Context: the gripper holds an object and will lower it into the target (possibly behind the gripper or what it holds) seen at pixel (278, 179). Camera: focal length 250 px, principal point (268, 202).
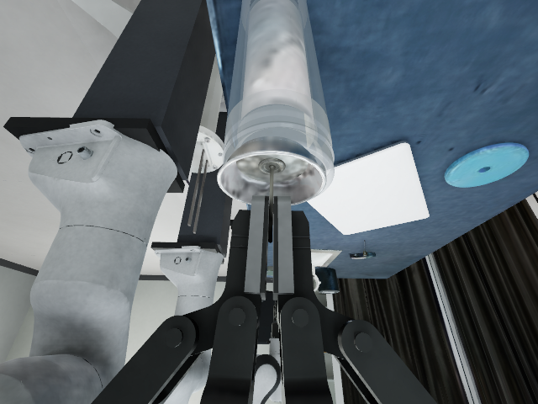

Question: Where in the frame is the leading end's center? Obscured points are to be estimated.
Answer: (272, 157)
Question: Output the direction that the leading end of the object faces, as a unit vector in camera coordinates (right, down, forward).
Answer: [0.02, -0.90, 0.44]
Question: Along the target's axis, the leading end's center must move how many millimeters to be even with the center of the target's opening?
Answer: 5.0 mm
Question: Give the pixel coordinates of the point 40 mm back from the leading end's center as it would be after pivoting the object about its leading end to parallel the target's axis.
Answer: (270, 238)
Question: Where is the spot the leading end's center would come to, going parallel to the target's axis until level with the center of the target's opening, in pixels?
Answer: (272, 149)
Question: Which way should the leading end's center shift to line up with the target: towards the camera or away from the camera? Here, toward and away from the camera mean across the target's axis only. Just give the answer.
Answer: away
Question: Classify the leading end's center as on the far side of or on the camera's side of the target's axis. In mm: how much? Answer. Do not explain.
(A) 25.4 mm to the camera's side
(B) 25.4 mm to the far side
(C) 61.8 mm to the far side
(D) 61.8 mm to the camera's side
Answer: A
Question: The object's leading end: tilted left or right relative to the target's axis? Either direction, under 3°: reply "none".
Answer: none
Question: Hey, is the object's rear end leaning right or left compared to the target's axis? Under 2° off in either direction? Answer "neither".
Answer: neither
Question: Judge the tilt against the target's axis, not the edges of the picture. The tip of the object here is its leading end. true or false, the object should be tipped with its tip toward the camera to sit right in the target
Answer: false
